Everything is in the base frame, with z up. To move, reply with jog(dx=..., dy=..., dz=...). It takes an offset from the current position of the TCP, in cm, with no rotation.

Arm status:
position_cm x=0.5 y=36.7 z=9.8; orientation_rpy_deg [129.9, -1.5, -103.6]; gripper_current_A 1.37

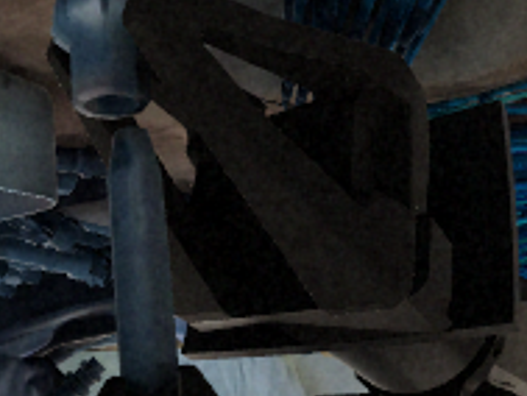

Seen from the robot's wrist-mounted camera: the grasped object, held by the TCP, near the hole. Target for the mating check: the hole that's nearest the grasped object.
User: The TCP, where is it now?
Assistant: x=0.5 y=36.7 z=9.8
